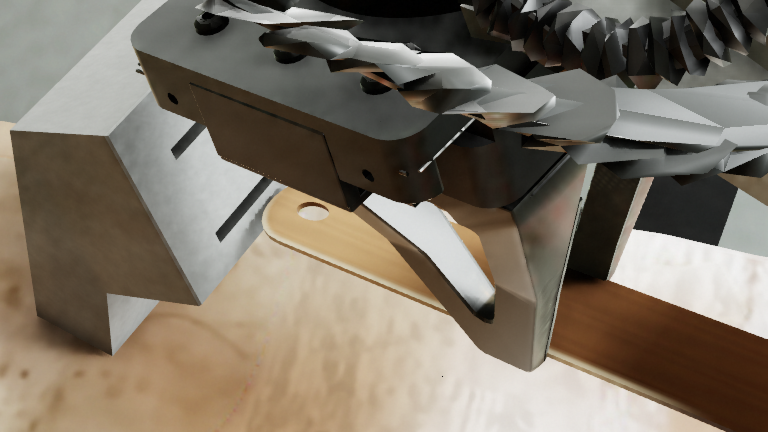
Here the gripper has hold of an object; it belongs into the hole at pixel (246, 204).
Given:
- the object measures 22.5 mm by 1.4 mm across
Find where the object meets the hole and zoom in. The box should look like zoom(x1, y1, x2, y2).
zoom(160, 10, 470, 320)
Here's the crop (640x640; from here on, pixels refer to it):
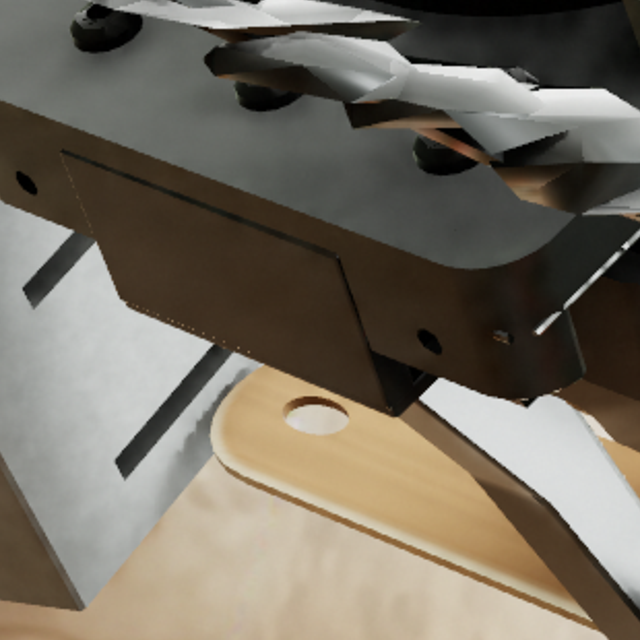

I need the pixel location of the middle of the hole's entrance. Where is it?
(177, 401)

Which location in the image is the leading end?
(238, 388)

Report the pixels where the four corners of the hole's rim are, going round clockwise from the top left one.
(229, 324), (239, 345), (124, 481), (113, 460)

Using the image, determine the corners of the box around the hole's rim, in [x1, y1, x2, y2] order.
[113, 324, 239, 481]

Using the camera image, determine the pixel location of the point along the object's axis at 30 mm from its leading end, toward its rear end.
(424, 462)

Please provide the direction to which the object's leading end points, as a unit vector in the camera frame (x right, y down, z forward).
[-0.72, -0.28, 0.63]

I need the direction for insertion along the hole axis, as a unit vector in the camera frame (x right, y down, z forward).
[-0.79, -0.07, 0.60]

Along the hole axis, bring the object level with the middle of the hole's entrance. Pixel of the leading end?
(228, 387)

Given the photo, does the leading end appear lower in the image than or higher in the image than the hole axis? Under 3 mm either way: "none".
none

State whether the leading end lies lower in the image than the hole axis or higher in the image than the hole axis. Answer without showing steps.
Higher

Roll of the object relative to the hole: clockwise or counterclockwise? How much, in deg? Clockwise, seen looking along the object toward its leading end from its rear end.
Counterclockwise, 1°

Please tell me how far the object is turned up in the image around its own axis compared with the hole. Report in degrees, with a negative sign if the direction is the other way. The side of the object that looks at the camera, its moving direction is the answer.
-1

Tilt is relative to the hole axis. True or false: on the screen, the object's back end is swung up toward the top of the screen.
False

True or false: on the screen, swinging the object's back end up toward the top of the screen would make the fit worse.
False

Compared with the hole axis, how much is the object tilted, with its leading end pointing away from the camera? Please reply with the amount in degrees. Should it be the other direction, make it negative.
3

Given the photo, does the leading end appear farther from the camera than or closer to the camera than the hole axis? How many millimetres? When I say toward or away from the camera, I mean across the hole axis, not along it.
Farther, 8.6 mm

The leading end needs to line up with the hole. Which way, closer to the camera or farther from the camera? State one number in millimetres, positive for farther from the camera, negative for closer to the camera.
-8.6
